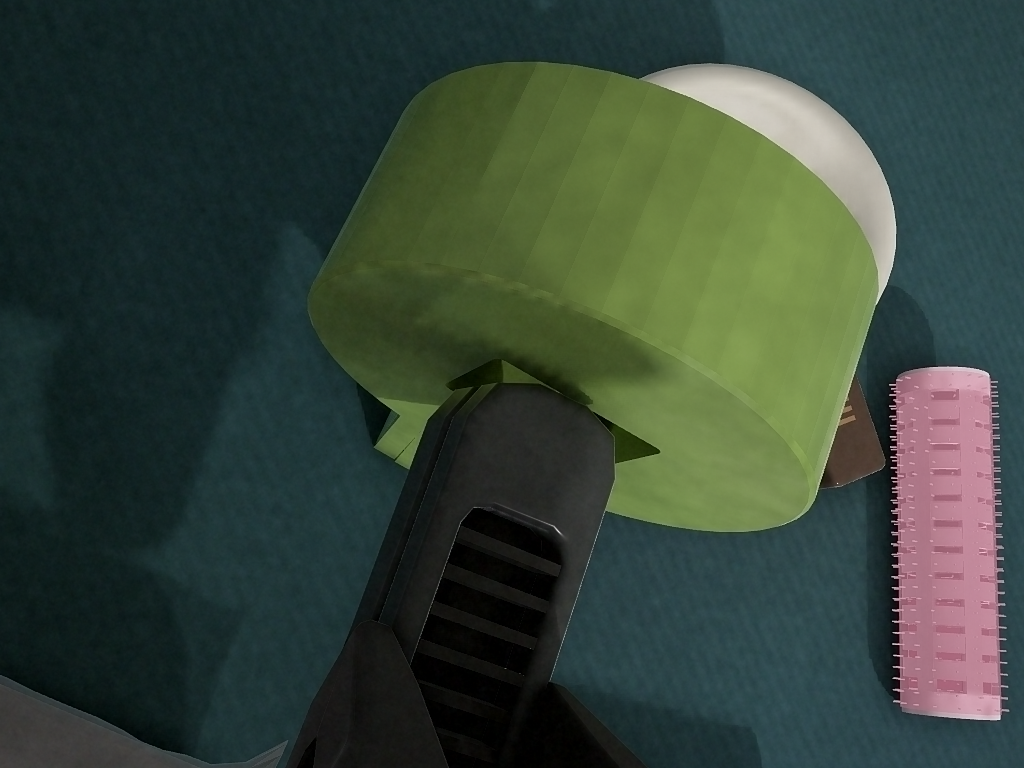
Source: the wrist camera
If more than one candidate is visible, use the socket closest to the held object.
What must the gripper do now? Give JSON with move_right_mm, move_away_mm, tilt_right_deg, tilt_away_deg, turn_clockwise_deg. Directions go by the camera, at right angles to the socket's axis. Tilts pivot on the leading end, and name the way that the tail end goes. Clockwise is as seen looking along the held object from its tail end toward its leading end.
{"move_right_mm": 2.4, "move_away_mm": 12.4, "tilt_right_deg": -4, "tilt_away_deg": -7, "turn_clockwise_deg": -4}

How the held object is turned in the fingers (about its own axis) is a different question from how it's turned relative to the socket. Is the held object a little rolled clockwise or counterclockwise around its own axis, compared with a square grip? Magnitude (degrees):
5° clockwise

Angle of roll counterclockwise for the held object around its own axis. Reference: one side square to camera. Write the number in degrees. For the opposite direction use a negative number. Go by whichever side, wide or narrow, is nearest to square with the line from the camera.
-24
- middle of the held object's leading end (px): (537, 397)
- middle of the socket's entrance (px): (549, 417)
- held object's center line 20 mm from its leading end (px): (485, 547)
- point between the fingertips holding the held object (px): (442, 692)
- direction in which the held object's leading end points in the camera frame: [0.33, -0.92, 0.23]
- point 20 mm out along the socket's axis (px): (494, 550)
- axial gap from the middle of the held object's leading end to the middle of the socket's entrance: 2.4 mm
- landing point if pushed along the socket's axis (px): (544, 381)
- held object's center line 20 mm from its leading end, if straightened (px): (476, 541)
